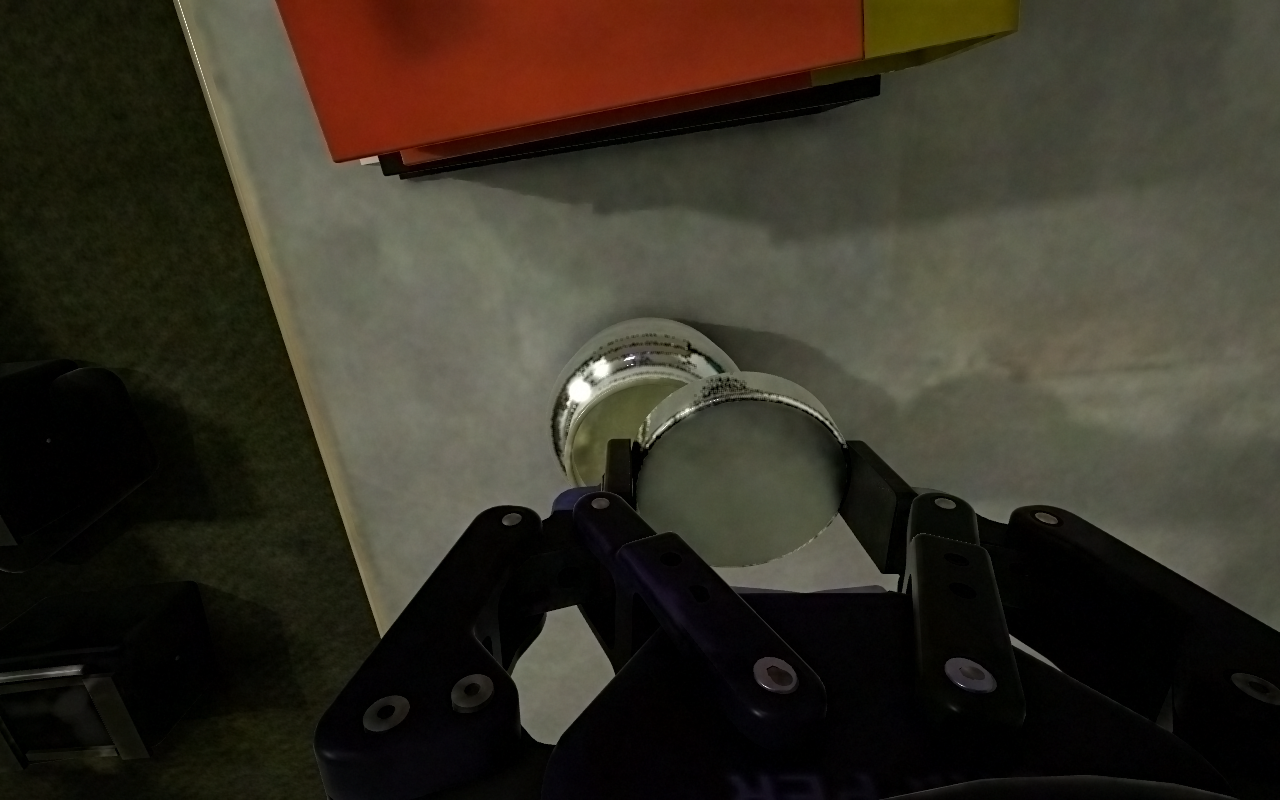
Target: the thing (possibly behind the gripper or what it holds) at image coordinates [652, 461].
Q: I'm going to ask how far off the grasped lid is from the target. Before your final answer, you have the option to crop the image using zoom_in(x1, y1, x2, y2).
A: zoom_in(490, 130, 990, 630)
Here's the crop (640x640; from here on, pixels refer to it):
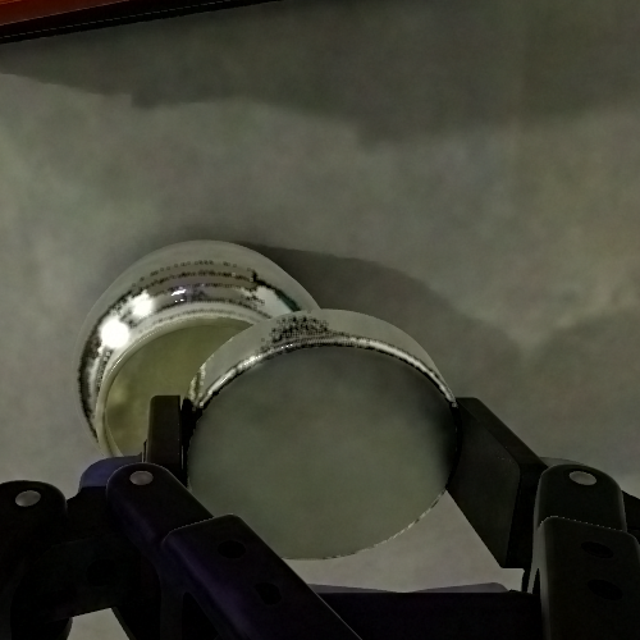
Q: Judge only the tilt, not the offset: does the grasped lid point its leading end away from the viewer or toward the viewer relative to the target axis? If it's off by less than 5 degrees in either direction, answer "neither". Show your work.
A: If it were straight, the grasped lid would be seen about 31° from end-on
It's seen about 38° from end-on
Its rear end leans 38 - 31 = 7° away from the viewer, so its leading end points toward the viewer
=> toward
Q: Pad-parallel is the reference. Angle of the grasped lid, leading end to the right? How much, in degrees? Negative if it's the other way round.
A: 0
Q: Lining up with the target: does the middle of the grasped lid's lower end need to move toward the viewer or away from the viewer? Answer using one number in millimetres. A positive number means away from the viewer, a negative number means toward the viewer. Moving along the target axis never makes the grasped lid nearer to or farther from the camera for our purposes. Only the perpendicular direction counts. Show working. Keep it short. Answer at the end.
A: Leading end at (311, 426), target at (208, 424)
Gap along the axis ≈ 19.6 mm
Pushed straight on, it lands at (298, 390)
Its miss has a component of 16.2 px toward the viewer
Scale that way ≈ 3.32 px/mm
Offset = 16.2 / 3.32 = 4.9 mm
=> 4.9
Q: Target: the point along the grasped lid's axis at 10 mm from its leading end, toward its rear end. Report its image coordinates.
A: (318, 453)
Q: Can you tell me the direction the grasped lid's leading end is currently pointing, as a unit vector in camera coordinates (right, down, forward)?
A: [-0.02, -0.50, 0.87]
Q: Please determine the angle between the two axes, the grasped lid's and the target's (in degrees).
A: 7 degrees
